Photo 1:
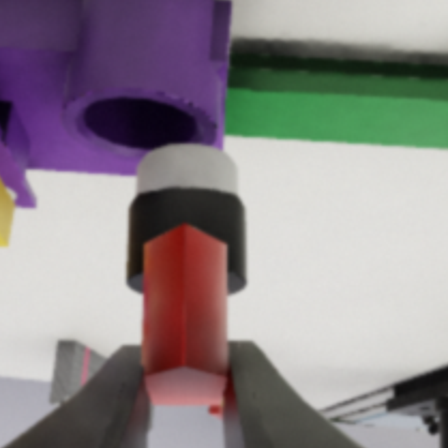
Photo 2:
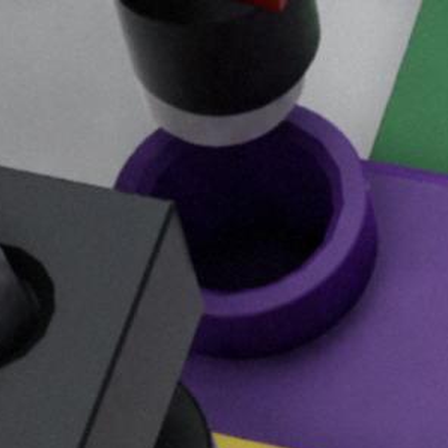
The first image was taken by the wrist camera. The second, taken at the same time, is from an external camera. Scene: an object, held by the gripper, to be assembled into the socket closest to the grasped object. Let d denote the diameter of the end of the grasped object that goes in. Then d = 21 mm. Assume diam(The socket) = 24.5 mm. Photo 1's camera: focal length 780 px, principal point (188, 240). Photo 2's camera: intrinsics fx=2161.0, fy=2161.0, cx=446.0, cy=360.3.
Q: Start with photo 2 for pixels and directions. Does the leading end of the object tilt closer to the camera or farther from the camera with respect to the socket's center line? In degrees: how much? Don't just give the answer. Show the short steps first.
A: If it were straight, the object would be seen about 38° from end-on
It's seen about 41° from end-on
Its back end leans 41 - 38 = 3° farther from the camera, so its leading end points closer to the camera
Answer: Closer, 3°
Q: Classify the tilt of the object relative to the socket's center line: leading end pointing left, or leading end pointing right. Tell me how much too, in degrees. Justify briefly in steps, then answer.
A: Leading end at (225, 89)
10 mm back along its center line: (213, 37)
If it were straight, that would be at (210, 41)
The difference has a component of 3.9 px right
At about 8.07 px/mm, that's 3.9 / 8.07 = 0.5 mm
Its back end leans asin(0.5 / 10) = 3° that way, so its leading end points left
Answer: Left, 3°
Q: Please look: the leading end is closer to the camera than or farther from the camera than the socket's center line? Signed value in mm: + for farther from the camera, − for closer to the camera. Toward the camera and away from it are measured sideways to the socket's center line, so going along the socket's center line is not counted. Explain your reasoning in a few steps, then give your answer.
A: Photo 2: leading end at (225, 89), socket at (237, 203)
Photo 1: leading end at (187, 162), socket at (139, 130)
Let g be the gap along the axis, d the offset away from photo 2's camera, and s the offset to the right in photo 2
s ≈ 3.0 mm
In photo 2 it looks 14.2 mm out along the axis: 0.57 g + 0.82 d - 0.01 s = 14.2
In photo 1 it looks 5.4 mm out along the axis: 0.89 g - 0.29 d + 0.35 s = 5.4
Solving: g = 8.6 mm, d = 11.4 mm
Answer: 11.4
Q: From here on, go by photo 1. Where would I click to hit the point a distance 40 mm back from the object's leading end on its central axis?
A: (186, 354)
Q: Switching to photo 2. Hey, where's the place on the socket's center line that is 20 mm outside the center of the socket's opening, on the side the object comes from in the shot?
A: (207, 112)
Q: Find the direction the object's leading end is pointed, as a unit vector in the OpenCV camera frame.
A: [0.07, 0.54, 0.84]
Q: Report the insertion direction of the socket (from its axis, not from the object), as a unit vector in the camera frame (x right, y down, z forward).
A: [0.09, 0.49, 0.87]
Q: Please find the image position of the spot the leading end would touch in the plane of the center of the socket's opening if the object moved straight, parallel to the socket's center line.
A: (237, 129)
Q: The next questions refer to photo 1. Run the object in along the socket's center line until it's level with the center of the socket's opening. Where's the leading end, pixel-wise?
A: (190, 125)
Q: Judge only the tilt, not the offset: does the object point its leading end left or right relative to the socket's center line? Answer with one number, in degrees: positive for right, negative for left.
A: -4
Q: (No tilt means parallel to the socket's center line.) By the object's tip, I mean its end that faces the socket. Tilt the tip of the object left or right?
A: Right
